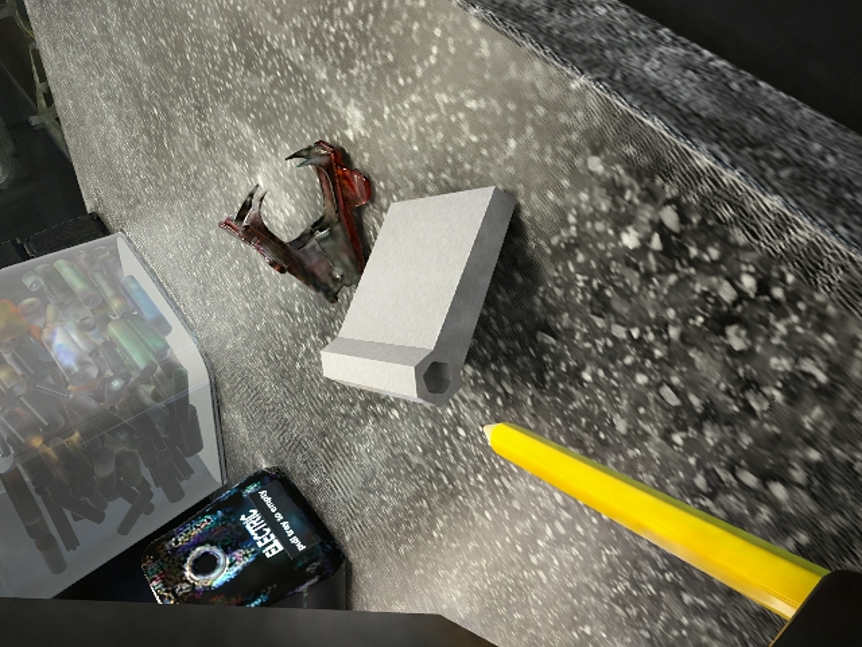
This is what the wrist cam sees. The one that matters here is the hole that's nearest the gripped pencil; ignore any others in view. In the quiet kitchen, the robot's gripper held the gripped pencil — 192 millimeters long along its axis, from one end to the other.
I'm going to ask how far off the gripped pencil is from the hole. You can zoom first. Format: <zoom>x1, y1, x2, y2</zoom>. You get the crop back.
<zoom>390, 260, 660, 530</zoom>
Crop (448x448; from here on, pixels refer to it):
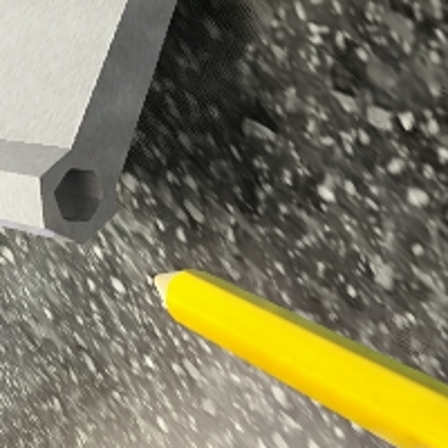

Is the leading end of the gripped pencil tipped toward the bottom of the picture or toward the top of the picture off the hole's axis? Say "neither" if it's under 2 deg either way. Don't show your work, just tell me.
up

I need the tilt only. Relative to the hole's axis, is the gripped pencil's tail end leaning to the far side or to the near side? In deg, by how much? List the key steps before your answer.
Leading end at (151, 275)
50 mm back along its center line: (324, 365)
If it were straight, that would be at (406, 340)
The difference has a component of 67.9 px to the near side
At about 6.86 px/mm, that's 67.9 / 6.86 = 9.9 mm
Its tail end leans asin(9.9 / 50) = 11° that way, so its leading end points to the far side
So: near side, 11 deg
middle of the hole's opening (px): (79, 195)
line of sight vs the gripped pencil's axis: 24 deg
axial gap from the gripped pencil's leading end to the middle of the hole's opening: 25.0 mm
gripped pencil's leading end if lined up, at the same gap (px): (171, 212)
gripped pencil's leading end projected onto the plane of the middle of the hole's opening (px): (60, 252)
